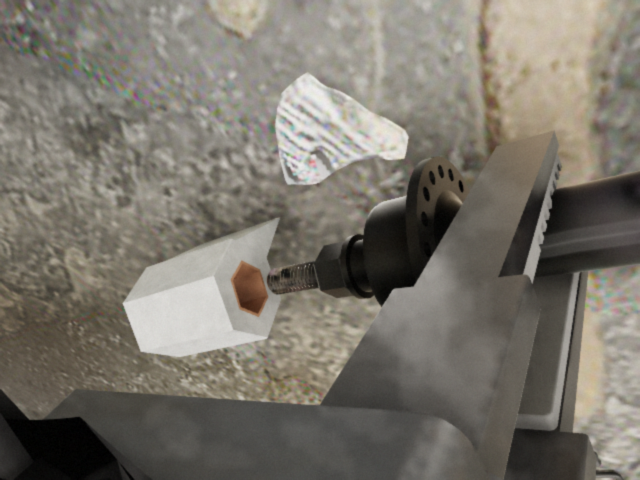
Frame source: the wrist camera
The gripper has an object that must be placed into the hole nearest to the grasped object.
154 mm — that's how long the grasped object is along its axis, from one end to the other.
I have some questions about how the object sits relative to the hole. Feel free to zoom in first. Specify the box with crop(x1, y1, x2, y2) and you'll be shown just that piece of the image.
crop(150, 160, 430, 440)
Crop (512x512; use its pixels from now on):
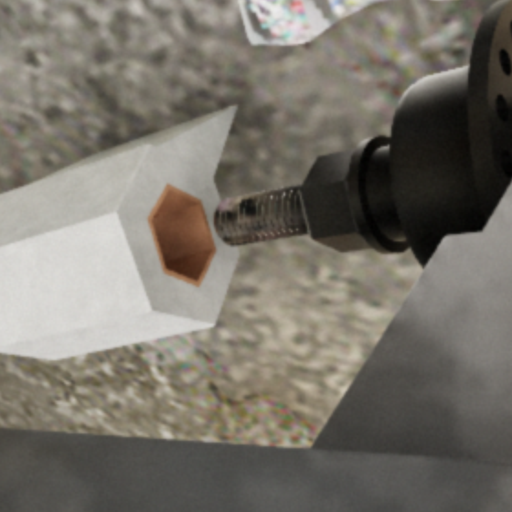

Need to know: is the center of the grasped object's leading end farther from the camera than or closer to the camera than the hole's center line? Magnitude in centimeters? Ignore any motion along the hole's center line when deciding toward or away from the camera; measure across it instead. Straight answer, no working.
0.31 cm farther

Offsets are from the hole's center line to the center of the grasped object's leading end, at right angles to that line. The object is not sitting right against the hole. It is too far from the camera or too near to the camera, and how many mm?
Too far from the camera, by 3.1 mm.

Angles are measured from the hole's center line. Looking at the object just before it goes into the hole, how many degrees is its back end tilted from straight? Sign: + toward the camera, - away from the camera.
+7.0°

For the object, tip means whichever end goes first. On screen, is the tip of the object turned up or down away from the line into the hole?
up

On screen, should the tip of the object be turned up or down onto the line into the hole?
down

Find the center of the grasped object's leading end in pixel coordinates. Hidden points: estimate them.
x=226, y=222

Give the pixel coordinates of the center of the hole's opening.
x=183, y=235

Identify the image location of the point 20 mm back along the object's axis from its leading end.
x=330, y=204

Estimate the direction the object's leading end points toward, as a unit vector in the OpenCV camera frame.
[-0.80, 0.18, 0.57]

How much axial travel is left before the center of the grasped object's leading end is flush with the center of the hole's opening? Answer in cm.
0.64 cm

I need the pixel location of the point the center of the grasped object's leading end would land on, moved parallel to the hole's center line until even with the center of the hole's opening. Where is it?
x=194, y=231
